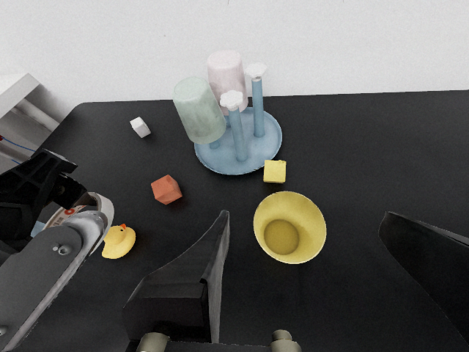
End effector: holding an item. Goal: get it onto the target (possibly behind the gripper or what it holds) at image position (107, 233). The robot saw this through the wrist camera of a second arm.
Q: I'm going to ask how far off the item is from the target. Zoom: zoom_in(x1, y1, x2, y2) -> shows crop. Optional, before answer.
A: zoom_in(0, 170, 120, 290)
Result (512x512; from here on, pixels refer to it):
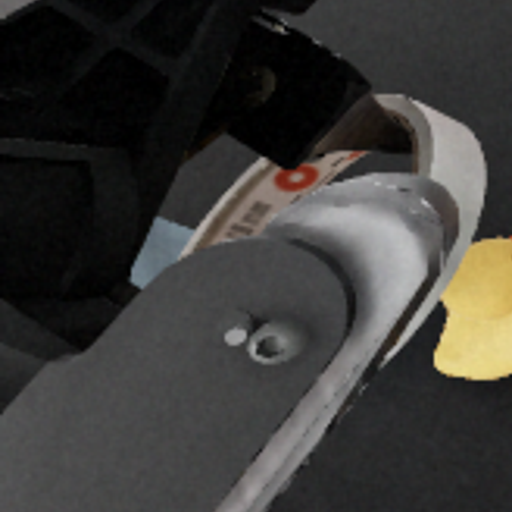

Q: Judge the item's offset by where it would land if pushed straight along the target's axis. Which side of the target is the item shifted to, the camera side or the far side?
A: The camera side, 2.1 mm.

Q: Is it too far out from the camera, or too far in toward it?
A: Too far in toward the camera, 2.1 mm.

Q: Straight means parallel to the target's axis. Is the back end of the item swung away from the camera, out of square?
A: Yes

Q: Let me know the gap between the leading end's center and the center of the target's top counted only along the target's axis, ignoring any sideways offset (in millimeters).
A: 39.0 mm

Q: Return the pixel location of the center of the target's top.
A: (458, 271)

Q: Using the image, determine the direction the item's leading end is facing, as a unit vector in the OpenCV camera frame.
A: [0.27, 0.53, 0.81]

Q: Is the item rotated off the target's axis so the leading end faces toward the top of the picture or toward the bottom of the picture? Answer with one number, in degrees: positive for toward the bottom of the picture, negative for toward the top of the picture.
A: 2.2

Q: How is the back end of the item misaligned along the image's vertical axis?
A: Tilted up

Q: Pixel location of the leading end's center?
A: (356, 253)

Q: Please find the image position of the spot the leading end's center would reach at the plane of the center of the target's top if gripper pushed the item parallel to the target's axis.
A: (461, 276)
